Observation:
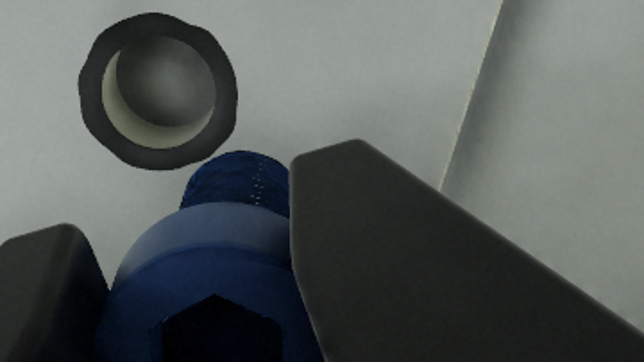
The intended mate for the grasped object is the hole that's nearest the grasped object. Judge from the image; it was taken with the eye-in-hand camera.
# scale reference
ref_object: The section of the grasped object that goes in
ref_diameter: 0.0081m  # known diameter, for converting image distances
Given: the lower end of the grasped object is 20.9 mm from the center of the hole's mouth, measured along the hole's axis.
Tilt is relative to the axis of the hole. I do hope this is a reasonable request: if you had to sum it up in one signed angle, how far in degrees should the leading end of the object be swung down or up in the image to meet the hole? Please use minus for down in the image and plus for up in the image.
-2°
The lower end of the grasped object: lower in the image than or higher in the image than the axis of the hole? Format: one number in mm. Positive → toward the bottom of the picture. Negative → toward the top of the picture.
3.9
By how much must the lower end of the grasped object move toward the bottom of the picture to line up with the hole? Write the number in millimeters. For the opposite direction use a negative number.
-3.9
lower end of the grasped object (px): (242, 207)
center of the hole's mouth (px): (157, 93)
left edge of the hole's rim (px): (99, 92)
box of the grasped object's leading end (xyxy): [181, 148, 304, 266]
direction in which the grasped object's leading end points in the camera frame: [0.07, -0.24, 0.97]
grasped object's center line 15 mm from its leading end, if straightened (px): (228, 270)
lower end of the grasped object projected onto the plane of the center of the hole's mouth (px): (257, 143)
